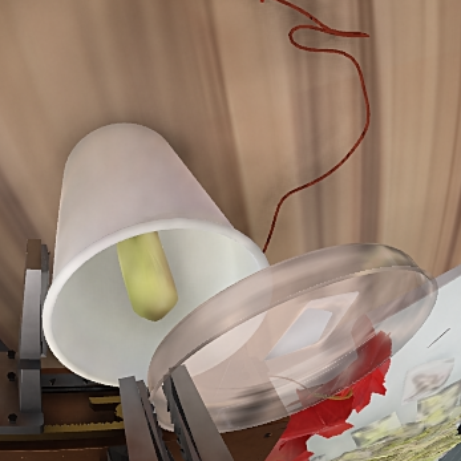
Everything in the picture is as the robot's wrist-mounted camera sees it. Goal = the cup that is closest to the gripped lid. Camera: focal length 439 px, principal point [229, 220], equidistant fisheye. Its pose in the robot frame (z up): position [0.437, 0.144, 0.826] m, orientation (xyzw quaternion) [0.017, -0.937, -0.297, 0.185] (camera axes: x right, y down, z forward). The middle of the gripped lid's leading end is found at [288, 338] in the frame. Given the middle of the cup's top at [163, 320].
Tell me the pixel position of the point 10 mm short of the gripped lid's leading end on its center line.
[301, 366]

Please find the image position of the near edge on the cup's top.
[113, 235]

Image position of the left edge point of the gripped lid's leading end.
[155, 390]

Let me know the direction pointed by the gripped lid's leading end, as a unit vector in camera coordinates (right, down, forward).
[-0.32, -0.69, 0.65]

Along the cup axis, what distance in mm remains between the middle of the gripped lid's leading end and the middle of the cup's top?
14 mm

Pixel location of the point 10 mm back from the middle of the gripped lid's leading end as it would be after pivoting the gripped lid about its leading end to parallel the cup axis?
[302, 363]

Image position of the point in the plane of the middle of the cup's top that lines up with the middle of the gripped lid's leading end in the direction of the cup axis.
[269, 306]

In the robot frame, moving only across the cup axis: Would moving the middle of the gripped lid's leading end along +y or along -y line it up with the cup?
-y

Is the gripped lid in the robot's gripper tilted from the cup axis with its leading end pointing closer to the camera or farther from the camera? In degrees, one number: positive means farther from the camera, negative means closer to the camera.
-9

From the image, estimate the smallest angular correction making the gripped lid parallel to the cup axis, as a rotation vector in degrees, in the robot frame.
[10, 1, 0]

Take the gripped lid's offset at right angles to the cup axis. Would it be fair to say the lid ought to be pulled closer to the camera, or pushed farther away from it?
pulled

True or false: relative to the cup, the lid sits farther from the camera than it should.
True

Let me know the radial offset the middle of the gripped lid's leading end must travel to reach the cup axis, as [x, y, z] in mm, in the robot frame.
[34.9, -1.3, 0.0]
